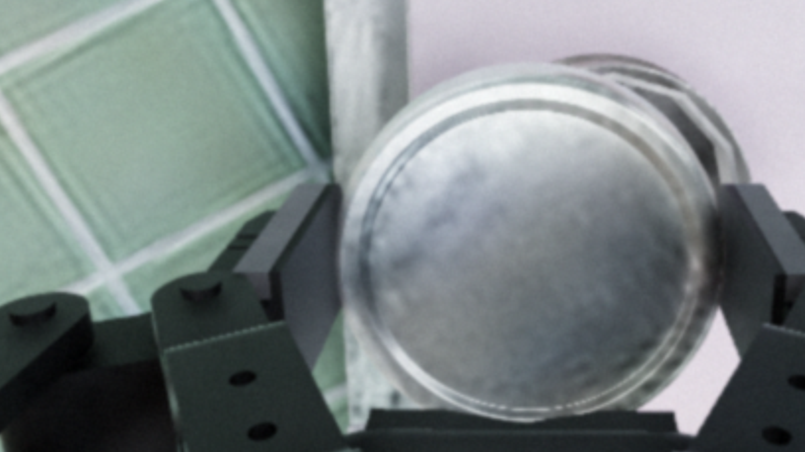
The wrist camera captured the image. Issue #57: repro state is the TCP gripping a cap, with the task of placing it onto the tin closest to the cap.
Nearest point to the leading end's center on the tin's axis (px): (632,246)
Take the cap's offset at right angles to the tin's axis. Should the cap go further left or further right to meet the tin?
right
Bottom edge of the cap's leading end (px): (529,414)
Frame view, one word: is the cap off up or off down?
up
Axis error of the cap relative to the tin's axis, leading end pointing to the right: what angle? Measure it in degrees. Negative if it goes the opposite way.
13
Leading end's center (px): (529,247)
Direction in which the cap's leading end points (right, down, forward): [0.02, -0.23, 0.97]
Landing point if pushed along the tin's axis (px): (512,222)
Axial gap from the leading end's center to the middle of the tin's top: 15.3 mm
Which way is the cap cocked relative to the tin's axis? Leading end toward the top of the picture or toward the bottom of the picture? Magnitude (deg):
Up, 3°
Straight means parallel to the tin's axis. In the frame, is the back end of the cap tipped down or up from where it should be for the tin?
down
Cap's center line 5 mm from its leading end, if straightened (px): (536,255)
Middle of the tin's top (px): (607,222)
